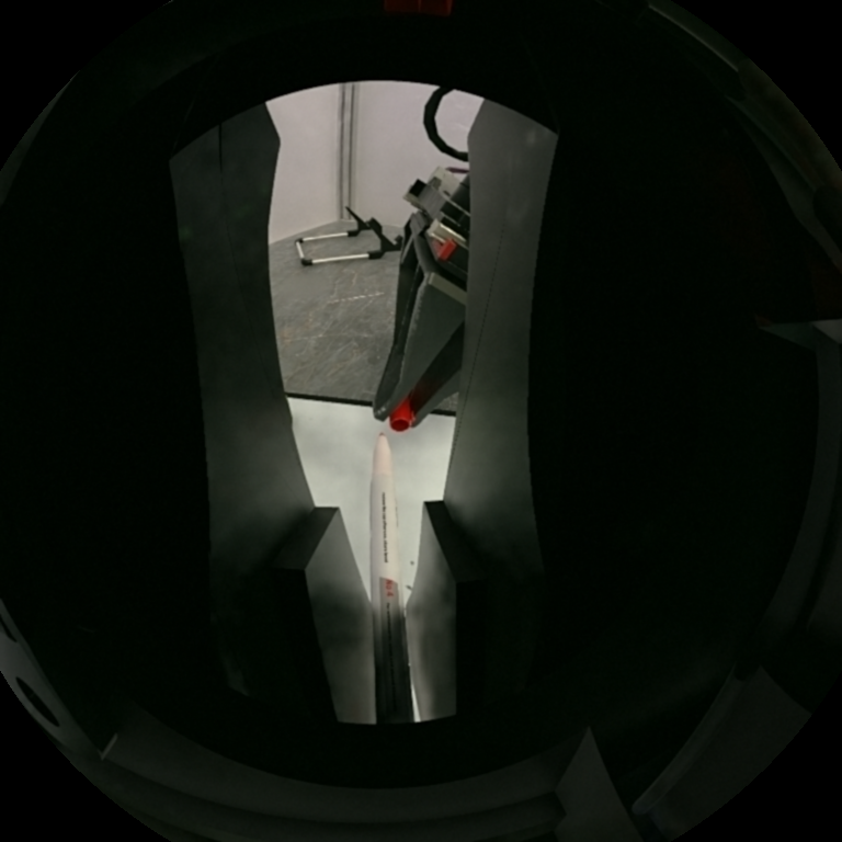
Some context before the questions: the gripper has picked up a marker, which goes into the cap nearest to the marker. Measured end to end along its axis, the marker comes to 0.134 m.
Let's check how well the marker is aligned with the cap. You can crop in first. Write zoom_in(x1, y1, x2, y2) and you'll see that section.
zoom_in(330, 380, 440, 490)
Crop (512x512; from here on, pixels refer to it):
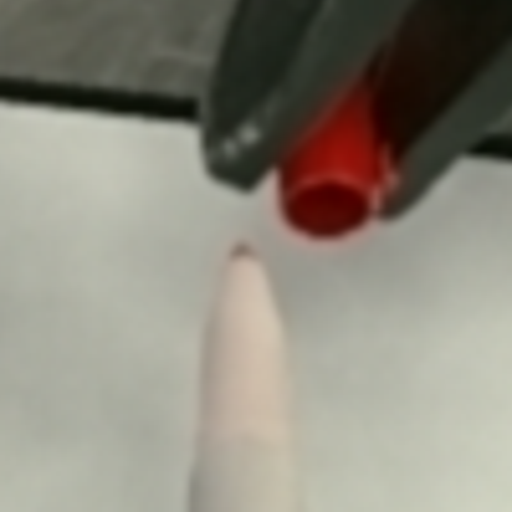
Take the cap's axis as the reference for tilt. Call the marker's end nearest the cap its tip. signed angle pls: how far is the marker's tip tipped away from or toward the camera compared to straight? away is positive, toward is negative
+11°
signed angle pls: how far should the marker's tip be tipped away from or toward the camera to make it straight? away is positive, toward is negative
-11°
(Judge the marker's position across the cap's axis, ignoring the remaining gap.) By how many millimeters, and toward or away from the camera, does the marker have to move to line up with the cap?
3 mm away from the camera.
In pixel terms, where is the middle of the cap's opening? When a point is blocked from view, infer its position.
x=327, y=209
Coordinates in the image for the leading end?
x=242, y=247
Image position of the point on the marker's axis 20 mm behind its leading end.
x=244, y=379
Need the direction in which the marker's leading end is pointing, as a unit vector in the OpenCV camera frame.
[-0.10, -0.58, 0.81]
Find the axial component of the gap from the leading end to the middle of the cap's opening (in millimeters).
7
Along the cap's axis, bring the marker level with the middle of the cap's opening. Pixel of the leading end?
x=241, y=195
